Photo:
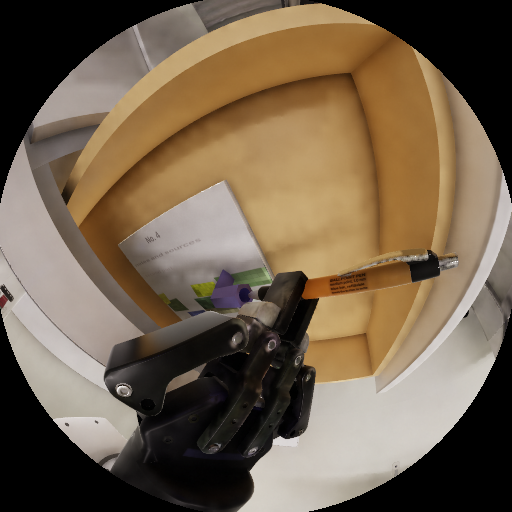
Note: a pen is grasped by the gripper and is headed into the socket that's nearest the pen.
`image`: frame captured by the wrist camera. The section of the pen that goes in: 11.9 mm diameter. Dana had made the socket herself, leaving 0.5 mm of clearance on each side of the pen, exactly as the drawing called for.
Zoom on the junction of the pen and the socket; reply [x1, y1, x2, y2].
[210, 250, 310, 350]
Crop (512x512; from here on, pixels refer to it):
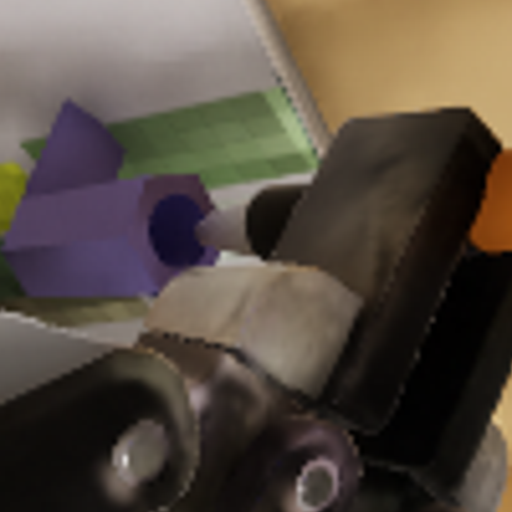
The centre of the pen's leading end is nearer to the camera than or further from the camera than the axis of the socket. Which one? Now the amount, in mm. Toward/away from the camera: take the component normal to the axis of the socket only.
nearer, 3 mm
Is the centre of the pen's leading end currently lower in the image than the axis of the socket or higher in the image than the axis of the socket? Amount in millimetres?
0 mm
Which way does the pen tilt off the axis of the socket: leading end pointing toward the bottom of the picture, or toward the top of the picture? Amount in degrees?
up, 1.4°
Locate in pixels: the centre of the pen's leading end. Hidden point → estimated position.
(203, 232)
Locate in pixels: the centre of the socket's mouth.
(179, 232)
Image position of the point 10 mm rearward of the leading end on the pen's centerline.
(244, 228)
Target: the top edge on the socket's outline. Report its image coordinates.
(174, 193)
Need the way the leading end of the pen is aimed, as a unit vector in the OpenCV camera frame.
[-0.64, 0.22, 0.74]
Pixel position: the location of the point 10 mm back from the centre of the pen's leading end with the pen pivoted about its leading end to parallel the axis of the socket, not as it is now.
(247, 226)
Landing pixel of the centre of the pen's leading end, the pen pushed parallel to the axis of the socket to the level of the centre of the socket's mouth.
(166, 236)
